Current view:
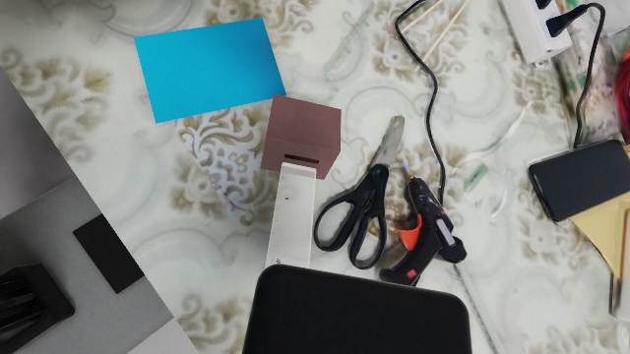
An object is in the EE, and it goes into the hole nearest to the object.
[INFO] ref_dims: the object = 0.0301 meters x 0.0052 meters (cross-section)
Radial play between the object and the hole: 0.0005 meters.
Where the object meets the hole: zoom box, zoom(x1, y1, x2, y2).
zoom(220, 130, 380, 290)
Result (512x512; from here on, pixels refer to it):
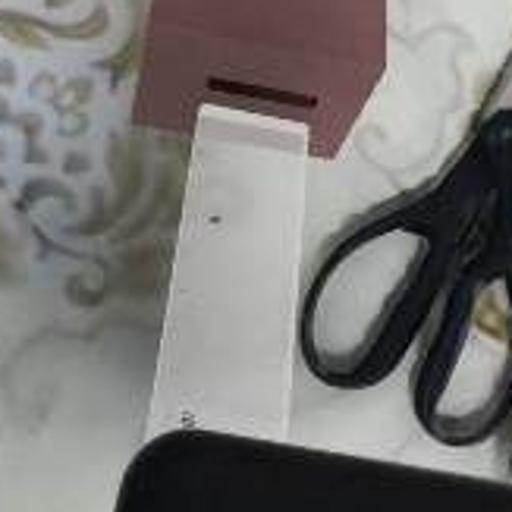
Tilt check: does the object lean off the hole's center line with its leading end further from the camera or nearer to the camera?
Further
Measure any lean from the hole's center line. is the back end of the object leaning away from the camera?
no
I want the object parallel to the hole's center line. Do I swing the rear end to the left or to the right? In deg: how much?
0°
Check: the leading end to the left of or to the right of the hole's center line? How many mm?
Left, 1.6 mm
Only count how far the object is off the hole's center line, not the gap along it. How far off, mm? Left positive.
1.6 mm
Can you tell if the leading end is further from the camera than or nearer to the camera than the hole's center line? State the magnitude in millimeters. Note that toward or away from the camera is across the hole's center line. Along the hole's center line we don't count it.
Further, 0.7 mm
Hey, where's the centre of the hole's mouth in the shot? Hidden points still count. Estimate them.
(262, 93)
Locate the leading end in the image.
(254, 118)
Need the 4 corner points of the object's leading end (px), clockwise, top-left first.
(201, 102), (309, 124), (305, 134), (198, 113)
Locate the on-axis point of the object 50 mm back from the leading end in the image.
(235, 281)
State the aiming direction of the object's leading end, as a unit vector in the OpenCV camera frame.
[0.06, -0.81, 0.59]
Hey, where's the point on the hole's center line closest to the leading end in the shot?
(259, 118)
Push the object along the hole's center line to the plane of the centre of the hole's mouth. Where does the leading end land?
(256, 94)
